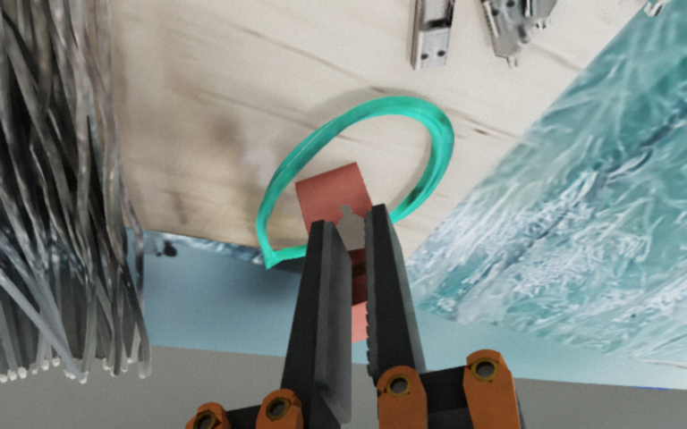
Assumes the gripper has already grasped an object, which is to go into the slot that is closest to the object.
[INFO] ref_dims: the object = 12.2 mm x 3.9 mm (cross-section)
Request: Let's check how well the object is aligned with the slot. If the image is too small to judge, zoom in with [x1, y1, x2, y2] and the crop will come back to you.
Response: [340, 180, 460, 300]
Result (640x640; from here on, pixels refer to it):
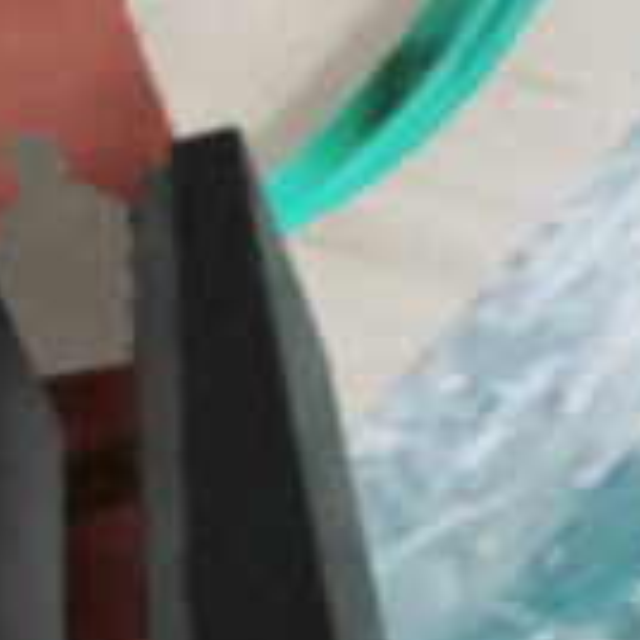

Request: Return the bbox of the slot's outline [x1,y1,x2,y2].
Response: [15, 415, 213, 530]

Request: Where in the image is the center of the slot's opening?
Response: [113, 472]

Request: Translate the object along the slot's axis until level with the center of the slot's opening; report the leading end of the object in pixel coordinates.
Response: [153, 484]

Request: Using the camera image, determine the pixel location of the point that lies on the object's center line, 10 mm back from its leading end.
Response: [66, 264]

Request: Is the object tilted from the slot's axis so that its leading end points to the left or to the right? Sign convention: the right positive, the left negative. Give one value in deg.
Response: +2

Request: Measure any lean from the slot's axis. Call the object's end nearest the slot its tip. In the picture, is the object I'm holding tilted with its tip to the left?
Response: No

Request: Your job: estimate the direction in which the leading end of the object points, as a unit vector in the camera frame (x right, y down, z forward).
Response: [0.33, 0.77, 0.55]

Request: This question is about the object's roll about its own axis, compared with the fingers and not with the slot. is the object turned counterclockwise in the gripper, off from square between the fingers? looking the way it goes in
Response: no

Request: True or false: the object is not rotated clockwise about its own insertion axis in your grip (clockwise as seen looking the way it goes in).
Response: False

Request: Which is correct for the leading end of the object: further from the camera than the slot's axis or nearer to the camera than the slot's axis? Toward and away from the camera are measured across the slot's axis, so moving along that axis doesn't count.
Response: Nearer

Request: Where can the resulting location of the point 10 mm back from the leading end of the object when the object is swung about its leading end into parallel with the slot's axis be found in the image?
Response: [85, 294]

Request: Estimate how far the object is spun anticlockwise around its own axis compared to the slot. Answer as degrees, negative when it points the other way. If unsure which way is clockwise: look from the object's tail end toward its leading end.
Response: -17

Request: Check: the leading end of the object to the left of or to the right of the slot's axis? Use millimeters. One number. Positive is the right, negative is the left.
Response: +2.3

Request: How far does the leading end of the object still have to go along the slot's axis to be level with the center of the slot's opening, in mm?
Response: 13.2 mm

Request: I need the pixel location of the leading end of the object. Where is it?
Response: [116, 380]

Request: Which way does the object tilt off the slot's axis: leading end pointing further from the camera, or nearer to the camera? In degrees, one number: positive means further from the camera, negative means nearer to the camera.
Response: -18

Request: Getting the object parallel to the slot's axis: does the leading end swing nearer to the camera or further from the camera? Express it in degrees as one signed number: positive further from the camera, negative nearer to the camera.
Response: +18
